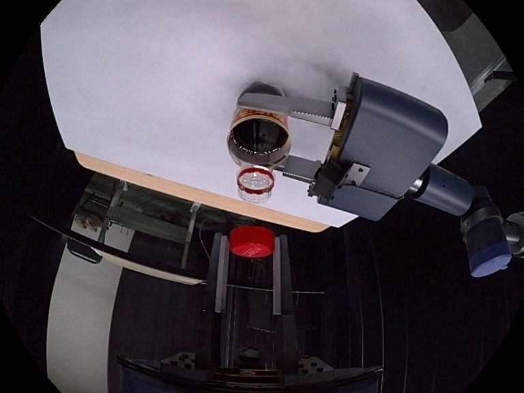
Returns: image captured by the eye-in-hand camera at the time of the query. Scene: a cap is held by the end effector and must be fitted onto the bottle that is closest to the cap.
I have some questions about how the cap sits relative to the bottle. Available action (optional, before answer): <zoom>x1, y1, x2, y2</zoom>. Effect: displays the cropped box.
<zoom>210, 170, 310, 270</zoom>
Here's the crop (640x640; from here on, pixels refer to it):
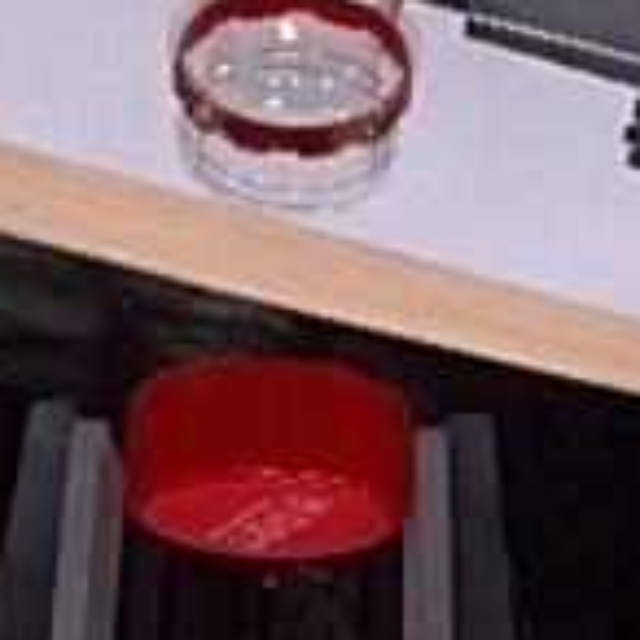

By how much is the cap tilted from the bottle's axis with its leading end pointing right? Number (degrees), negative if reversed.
-1

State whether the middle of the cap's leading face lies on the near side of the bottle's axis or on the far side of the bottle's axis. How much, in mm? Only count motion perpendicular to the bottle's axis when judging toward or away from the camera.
near side, 0.5 mm
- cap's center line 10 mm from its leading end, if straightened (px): (265, 500)

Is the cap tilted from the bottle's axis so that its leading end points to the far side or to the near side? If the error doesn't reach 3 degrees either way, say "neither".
neither
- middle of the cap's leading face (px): (271, 412)
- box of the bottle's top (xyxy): [181, 102, 390, 218]
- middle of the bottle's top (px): (286, 164)
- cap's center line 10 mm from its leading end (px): (267, 500)
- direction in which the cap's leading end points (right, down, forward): [0.02, -0.83, 0.56]
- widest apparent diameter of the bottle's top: 209 px
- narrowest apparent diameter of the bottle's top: 115 px
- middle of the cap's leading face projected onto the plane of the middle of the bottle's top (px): (288, 162)
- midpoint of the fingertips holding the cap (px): (262, 452)
